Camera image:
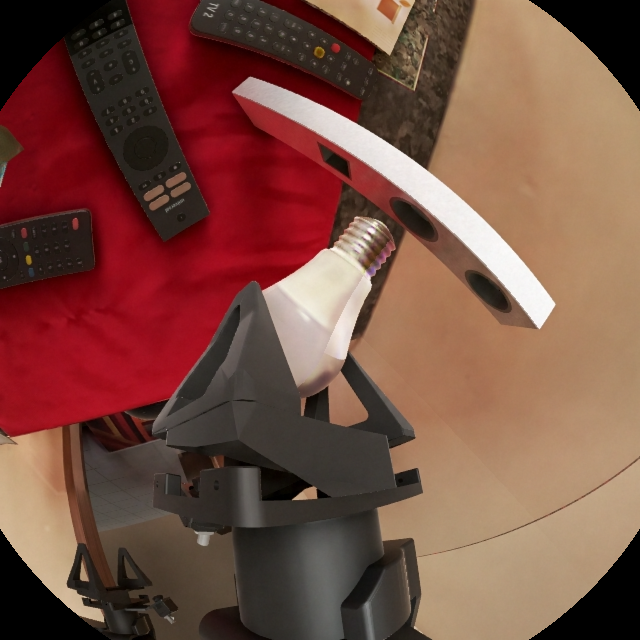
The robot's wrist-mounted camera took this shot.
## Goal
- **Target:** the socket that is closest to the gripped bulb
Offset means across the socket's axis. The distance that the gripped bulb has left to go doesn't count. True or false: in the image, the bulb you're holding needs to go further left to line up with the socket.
False
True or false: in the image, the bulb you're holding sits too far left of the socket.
True
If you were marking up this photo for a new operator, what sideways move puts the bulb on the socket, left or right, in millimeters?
Right, 10 mm
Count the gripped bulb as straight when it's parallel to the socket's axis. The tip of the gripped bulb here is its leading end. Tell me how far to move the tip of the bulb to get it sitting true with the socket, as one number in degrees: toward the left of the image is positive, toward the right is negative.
-4°
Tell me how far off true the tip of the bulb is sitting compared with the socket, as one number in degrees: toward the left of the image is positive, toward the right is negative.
4°
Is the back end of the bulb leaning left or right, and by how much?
Right, 4°
